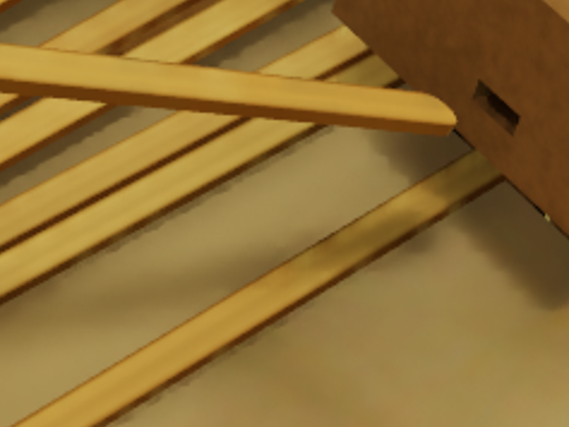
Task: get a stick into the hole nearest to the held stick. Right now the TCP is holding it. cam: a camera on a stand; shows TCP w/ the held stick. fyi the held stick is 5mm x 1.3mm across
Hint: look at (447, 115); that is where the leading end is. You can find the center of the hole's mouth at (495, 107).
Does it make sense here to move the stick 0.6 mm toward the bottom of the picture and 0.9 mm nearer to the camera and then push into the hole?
No. That move goes the wrong way. Tilt the stick's back end 15° toward the bottom of the picture and 7° further from the camera, pivoting on its leading end. Shift the stick 0.6 mm toward the bottom of the picture and 0.9 mm further from the camera. Then guide it straight in.
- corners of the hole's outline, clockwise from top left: (479, 78), (520, 116), (512, 136), (471, 99)
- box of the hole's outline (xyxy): [471, 78, 520, 136]
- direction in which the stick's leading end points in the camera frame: [0.67, 0.02, 0.74]

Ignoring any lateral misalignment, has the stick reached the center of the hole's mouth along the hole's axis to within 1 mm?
no
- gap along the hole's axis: 7.1 mm
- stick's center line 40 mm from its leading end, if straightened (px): (98, 217)
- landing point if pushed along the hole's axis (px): (500, 100)
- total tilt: 17°
